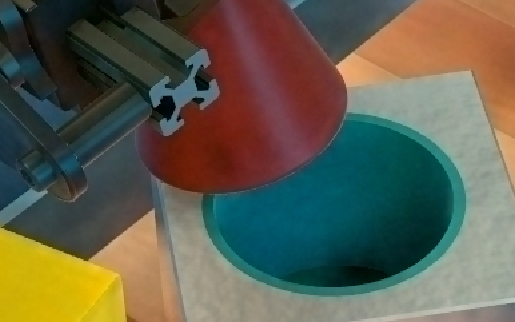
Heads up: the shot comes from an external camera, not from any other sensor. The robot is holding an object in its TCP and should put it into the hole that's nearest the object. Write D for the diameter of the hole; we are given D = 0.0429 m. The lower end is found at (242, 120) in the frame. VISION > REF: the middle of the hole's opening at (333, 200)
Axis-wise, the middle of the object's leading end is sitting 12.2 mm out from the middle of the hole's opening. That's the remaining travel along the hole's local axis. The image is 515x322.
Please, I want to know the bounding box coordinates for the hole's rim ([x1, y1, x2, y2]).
[214, 119, 454, 287]
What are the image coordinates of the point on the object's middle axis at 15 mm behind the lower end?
(221, 56)
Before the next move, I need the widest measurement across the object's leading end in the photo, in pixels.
218 px
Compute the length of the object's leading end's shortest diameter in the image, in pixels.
139 px
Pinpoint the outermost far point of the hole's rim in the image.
(328, 119)
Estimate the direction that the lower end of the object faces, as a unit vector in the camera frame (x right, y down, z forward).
[0.22, 0.72, 0.66]
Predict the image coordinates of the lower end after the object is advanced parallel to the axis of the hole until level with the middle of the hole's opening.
(245, 170)
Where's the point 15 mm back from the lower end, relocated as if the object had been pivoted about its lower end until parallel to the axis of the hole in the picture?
(238, 56)
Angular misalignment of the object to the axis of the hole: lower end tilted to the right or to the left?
Right
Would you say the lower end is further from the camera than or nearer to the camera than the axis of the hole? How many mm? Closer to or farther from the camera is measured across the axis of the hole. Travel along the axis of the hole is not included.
Further, 8.8 mm
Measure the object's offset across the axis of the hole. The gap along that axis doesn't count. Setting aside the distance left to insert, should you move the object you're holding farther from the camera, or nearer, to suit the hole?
Nearer
